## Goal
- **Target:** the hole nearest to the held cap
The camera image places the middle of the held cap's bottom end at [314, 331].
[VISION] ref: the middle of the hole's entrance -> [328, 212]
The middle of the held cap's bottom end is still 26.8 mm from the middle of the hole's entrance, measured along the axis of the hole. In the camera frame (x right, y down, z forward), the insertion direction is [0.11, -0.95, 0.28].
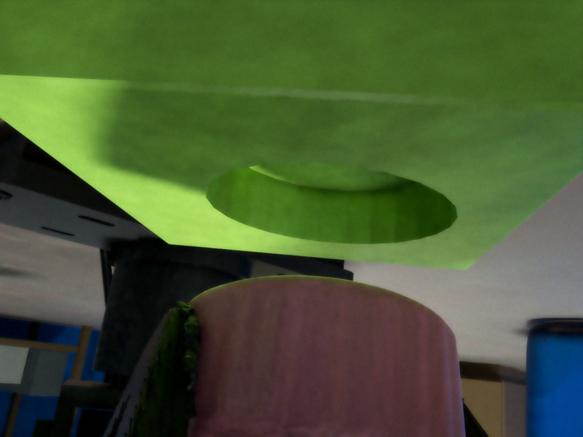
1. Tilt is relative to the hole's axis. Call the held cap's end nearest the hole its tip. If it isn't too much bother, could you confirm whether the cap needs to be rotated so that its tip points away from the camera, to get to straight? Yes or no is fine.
No

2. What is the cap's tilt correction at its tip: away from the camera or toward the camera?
The tip needs 16.7° toward the camera.
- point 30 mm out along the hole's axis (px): [315, 349]
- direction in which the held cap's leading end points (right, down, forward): [0.09, -0.83, 0.55]
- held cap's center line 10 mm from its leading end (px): [310, 382]
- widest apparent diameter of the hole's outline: 253 px
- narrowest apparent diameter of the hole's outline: 78 px
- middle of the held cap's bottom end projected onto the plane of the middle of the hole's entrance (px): [327, 204]
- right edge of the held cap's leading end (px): [447, 343]

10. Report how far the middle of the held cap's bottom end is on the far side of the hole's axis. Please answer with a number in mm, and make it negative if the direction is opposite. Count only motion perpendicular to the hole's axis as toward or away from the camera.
-5.3

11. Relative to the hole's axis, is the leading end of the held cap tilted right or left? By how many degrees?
1.5° left
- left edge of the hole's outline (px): [207, 200]
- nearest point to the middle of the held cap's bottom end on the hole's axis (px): [316, 333]
